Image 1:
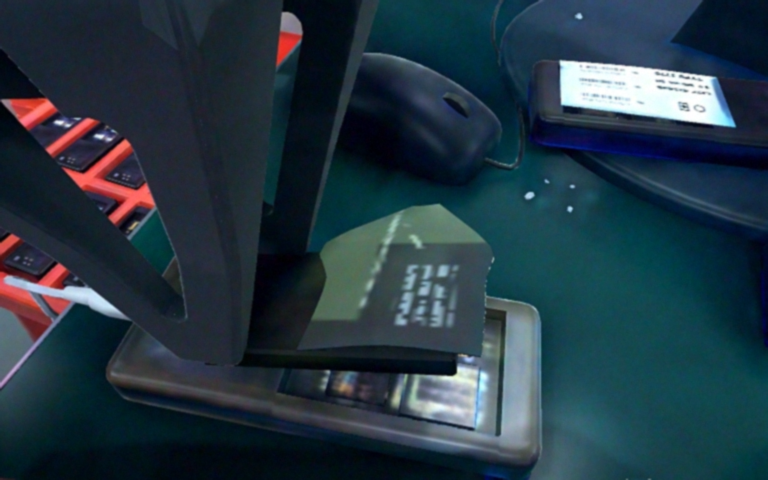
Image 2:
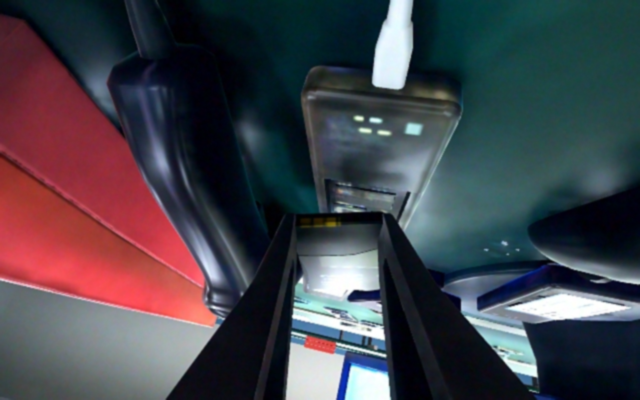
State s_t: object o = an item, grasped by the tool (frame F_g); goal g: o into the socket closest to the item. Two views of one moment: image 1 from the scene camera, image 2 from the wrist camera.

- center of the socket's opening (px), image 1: (398, 349)
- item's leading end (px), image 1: (343, 313)
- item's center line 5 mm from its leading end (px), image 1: (339, 296)
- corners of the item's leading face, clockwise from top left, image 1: (262, 267), (465, 267), (456, 378), (203, 366)
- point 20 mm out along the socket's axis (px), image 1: (401, 306)
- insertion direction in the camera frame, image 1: [-0.01, 0.67, 0.75]
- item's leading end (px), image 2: (338, 248)
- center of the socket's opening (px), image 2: (362, 213)
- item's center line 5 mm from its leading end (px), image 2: (339, 258)
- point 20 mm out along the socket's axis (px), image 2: (356, 251)
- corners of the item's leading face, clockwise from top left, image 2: (290, 212), (384, 209), (374, 273), (306, 274)
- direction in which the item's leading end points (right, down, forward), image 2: [0.02, -0.78, 0.63]
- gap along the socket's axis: 24.0 mm
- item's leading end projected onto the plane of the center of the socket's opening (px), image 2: (348, 199)
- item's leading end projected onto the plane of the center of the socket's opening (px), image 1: (347, 365)
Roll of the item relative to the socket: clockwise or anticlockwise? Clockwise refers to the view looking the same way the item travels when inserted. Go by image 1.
anticlockwise
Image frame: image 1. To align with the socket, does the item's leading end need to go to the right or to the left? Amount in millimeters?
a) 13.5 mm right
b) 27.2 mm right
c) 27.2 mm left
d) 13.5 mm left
a
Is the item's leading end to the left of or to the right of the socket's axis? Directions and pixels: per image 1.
left
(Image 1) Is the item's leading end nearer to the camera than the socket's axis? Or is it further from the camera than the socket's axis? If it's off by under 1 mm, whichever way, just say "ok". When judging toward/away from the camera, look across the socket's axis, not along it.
nearer
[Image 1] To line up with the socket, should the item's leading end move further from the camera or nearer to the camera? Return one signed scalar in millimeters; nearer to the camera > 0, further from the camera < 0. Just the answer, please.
-4.5
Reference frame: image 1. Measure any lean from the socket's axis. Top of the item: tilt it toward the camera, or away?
Toward
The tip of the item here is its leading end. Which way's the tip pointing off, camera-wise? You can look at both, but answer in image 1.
Toward the camera.
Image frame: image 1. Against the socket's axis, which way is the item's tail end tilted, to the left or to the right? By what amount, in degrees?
left, 9°
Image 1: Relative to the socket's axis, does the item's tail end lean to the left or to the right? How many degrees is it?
left, 9°
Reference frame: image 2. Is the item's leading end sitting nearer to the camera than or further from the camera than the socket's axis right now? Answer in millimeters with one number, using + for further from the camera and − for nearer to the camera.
-11.9
